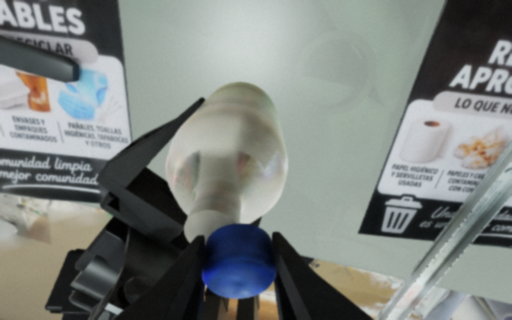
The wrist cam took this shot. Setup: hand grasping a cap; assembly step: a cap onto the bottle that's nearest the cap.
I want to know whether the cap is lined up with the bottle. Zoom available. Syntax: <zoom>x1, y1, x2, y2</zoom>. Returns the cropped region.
<zoom>150, 120, 350, 320</zoom>
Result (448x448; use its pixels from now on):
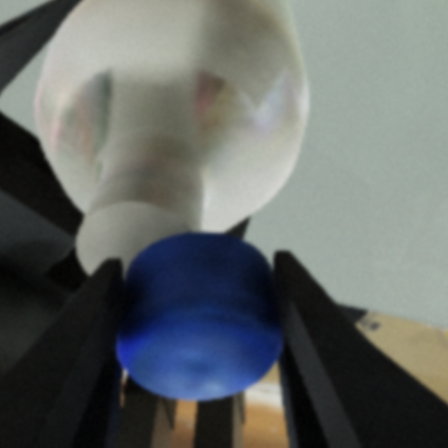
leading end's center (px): (199, 284)
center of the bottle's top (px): (137, 251)
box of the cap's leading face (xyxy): [124, 231, 273, 329]
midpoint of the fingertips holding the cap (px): (199, 279)
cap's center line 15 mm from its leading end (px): (200, 358)
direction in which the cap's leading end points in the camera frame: [-0.07, -0.53, 0.85]
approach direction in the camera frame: [0.02, -0.43, 0.90]
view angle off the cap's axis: 51°
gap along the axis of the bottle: 4.8 mm
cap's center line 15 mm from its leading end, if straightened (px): (192, 352)
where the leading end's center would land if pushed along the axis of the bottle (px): (201, 266)

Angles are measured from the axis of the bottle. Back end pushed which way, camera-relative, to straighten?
Toward the camera.

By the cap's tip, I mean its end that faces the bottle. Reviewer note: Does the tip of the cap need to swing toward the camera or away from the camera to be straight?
The tip needs to swing 5° away from the camera.

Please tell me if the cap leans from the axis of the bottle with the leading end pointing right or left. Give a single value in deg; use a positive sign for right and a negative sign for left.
-6

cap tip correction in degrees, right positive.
6

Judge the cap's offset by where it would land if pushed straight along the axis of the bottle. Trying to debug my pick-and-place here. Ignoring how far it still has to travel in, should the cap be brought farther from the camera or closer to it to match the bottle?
Closer

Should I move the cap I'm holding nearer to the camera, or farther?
I should move it nearer.
